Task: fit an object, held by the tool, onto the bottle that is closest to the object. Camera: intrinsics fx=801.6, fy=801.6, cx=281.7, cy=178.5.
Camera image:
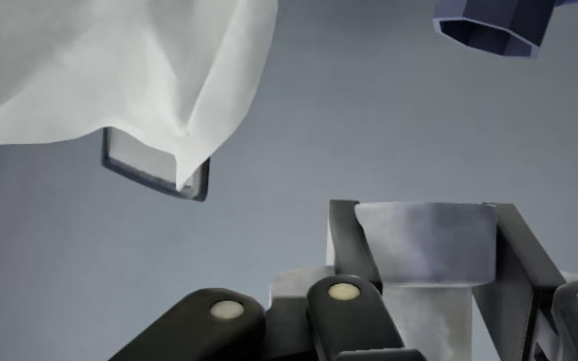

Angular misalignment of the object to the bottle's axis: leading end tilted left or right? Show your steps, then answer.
Leading end at (425, 205)
20 mm back along its center line: (424, 304)
If it were straight, that would be at (392, 298)
The difference has a component of 32.5 px right
At about 5.04 px/mm, that's 32.5 / 5.04 = 6.4 mm
Its back end leans asin(6.4 / 20) = 19° that way, so its leading end points left
=> Left

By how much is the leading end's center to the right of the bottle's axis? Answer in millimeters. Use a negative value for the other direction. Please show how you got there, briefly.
Leading end at (425, 205), bottle at (485, 38)
Gap along the axis ≈ 35.5 mm
Pushed straight on, it lands at (482, 41)
Its miss has a component of 1.6 px left
Scale that way ≈ 5.01 px/mm
Offset = 1.6 / 5.01 = 0.3 mm
=> -0.3

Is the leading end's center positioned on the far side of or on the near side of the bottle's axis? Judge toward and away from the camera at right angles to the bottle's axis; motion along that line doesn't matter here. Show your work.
Leading end at (425, 205), bottle at (485, 38)
Gap along the axis ≈ 35.5 mm
Pushed straight on, it lands at (482, 41)
Its miss has a component of 3.5 px to the far side
Scale that way ≈ 1.3 px/mm
Offset = 3.5 / 1.3 = 2.7 mm
=> Far side

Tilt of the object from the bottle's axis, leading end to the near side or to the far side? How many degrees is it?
0°

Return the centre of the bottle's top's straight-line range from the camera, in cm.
16.9 cm

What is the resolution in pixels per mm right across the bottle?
5.1

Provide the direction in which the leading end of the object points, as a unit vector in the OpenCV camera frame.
[0.02, -1.00, 0.08]

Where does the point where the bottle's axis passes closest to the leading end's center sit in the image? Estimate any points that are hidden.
(426, 205)
